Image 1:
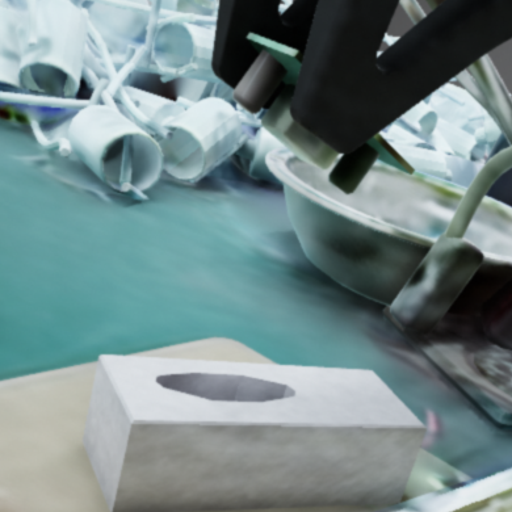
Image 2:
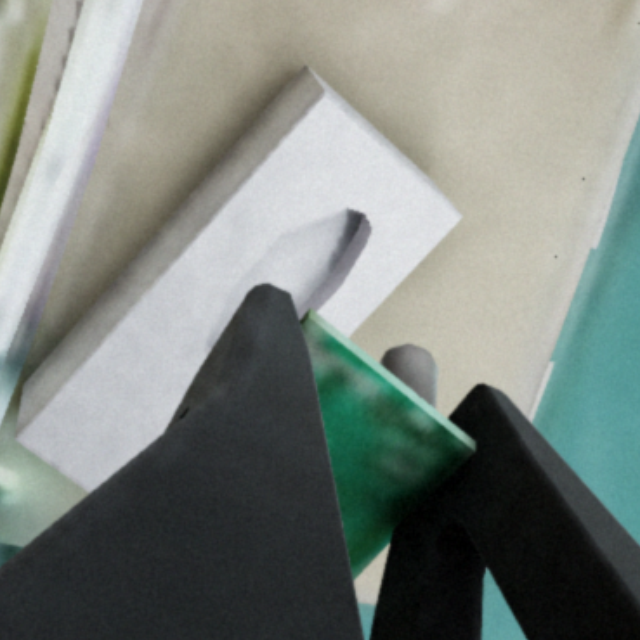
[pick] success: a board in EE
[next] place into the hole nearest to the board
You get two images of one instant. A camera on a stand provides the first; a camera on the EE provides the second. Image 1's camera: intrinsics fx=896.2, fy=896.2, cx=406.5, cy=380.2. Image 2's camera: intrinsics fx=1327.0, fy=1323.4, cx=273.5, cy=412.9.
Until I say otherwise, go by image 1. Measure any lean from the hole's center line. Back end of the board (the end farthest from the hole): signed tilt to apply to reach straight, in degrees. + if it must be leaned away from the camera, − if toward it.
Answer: -20°
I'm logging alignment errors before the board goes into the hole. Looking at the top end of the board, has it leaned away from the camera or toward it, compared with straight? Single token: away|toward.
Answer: away
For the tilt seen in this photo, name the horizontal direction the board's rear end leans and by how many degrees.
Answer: Right, 19°
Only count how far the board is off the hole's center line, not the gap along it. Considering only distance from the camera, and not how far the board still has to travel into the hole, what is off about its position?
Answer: It is too close to the camera
